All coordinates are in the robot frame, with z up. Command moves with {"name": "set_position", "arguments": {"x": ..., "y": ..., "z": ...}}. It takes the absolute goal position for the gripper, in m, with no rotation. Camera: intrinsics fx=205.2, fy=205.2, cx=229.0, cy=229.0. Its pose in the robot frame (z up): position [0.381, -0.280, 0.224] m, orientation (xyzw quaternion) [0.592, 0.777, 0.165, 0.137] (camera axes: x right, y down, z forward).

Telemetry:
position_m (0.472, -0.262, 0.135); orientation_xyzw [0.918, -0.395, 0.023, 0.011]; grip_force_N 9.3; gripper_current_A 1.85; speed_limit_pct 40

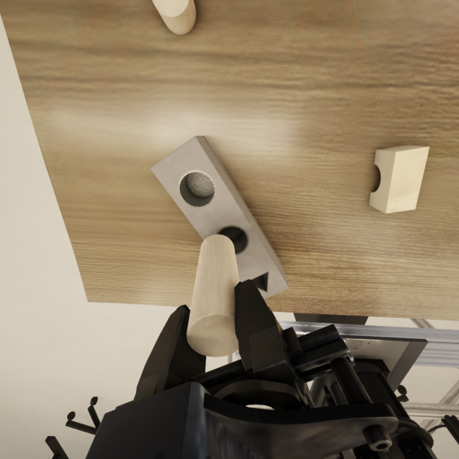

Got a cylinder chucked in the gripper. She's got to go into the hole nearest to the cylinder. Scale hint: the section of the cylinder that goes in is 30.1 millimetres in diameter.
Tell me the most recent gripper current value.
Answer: 1.85 A
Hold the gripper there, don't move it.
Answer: {"name": "set_position", "arguments": {"x": 0.472, "y": -0.262, "z": 0.135}}
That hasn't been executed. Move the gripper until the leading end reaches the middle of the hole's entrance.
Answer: {"name": "set_position", "arguments": {"x": 0.471, "y": -0.249, "z": 0.115}}
